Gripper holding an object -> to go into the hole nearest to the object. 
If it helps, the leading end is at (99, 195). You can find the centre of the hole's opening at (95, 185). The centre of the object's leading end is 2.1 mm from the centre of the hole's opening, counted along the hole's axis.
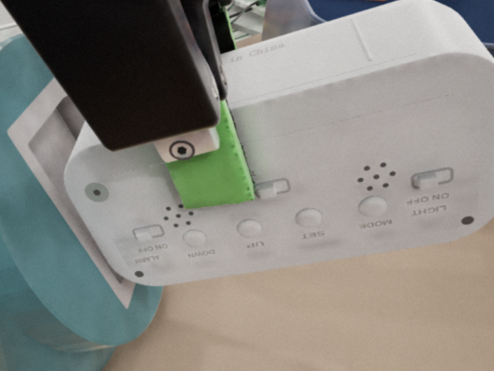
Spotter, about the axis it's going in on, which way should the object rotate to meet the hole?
Clockwise
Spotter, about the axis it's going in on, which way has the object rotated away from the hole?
Counterclockwise
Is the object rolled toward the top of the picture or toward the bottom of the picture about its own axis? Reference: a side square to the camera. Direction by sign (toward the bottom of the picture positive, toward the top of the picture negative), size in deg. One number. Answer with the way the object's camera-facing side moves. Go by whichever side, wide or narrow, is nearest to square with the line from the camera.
34
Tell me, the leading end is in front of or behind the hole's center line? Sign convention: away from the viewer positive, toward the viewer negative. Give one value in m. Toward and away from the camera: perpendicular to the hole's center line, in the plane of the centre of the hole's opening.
-0.003
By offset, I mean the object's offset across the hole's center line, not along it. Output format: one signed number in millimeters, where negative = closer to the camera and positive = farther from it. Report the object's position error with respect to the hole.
-3
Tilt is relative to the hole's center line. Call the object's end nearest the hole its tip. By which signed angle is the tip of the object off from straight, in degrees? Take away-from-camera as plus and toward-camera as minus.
-3°
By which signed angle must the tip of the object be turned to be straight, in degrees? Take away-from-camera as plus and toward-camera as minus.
+3°
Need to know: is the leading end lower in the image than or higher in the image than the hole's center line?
Lower
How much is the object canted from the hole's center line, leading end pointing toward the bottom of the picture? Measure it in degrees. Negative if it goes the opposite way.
-5
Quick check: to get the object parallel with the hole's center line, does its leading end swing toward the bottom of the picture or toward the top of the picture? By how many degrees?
5° down
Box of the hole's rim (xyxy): [25, 88, 144, 286]
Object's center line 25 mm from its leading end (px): (156, 182)
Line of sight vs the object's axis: 65°
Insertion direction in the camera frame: [-0.88, 0.27, 0.39]
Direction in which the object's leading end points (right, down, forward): [-0.92, 0.19, 0.33]
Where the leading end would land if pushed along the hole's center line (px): (95, 197)
